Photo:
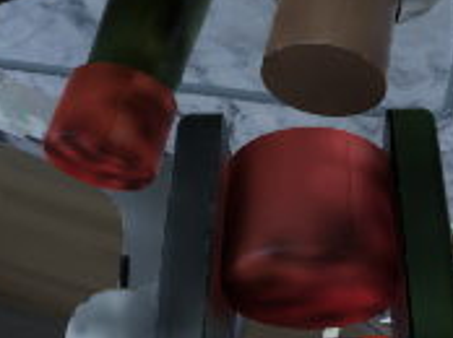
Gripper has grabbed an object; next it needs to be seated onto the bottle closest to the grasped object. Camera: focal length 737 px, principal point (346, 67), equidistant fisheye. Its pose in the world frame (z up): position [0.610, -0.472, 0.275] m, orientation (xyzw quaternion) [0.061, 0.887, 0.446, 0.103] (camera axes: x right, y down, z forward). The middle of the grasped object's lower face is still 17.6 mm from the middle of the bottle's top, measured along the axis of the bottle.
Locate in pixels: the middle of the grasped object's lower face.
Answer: (310, 177)

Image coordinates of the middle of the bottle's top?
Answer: (323, 83)

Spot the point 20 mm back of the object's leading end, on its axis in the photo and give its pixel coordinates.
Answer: (311, 296)

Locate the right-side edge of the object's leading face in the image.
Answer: (393, 182)

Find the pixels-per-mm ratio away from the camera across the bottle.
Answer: 3.4

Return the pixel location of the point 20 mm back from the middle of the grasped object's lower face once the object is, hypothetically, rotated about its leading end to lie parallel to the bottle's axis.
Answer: (288, 301)

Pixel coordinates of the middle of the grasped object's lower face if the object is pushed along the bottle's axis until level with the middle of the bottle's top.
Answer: (326, 83)

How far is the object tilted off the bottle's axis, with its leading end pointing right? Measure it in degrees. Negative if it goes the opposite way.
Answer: -8

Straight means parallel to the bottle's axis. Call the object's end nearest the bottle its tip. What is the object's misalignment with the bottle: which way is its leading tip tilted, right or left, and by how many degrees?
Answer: Left, 8 degrees

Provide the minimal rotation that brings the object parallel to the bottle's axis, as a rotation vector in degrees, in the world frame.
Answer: [-5, 11, 0]

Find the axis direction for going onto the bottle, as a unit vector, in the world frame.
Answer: [0.00, 0.00, -1.00]

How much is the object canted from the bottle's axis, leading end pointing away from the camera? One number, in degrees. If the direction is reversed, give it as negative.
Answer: 9

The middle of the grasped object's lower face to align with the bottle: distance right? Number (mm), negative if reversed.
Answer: -0.6

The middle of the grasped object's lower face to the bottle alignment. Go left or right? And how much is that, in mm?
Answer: Left, 0.6 mm

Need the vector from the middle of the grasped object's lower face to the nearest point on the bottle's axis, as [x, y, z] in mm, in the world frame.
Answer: [0.5, -0.3, 0.0]

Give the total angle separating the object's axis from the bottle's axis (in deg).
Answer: 12°
